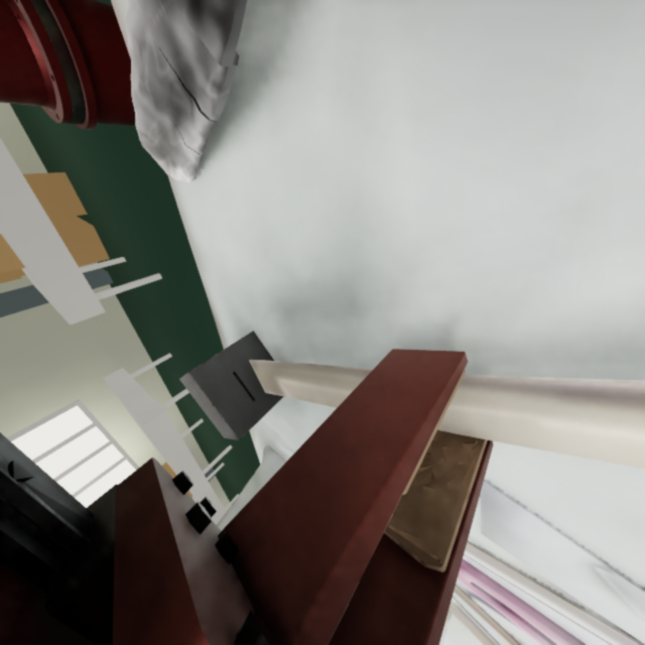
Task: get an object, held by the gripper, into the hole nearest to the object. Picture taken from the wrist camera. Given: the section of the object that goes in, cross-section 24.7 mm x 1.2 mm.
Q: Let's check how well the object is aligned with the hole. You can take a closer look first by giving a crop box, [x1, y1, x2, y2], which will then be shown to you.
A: [220, 270, 360, 410]
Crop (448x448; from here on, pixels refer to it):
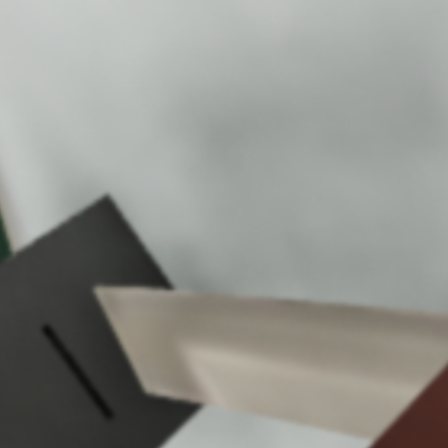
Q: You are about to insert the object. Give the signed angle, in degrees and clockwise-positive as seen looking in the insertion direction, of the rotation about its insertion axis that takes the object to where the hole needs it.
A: -4.1°
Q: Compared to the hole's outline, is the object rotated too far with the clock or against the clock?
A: with
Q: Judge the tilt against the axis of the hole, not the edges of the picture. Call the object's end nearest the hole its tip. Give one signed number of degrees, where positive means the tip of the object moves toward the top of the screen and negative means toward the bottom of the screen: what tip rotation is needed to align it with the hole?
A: -12.6
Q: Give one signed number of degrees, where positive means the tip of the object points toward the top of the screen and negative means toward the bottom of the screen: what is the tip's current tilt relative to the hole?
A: 12.6
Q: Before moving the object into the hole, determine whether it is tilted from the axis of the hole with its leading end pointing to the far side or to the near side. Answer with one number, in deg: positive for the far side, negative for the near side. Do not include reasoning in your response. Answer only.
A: -3.9
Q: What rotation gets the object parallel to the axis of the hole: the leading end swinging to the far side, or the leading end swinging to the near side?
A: Far side
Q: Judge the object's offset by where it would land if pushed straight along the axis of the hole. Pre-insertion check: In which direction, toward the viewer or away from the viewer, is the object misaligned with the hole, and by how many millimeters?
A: Away from the viewer, 3.4 mm
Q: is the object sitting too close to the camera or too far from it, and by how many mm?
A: too far from the camera, 3.4 mm
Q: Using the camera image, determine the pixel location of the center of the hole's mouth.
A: (78, 372)
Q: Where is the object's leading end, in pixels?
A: (120, 340)
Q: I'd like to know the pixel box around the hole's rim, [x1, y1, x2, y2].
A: [41, 323, 114, 421]
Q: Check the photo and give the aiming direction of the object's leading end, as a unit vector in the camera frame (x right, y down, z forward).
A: [-0.70, 0.10, 0.71]
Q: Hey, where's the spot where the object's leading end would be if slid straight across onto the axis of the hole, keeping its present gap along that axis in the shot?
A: (110, 363)
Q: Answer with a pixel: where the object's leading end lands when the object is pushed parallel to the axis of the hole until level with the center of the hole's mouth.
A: (88, 351)
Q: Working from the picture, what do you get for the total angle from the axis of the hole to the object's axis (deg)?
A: 13.2
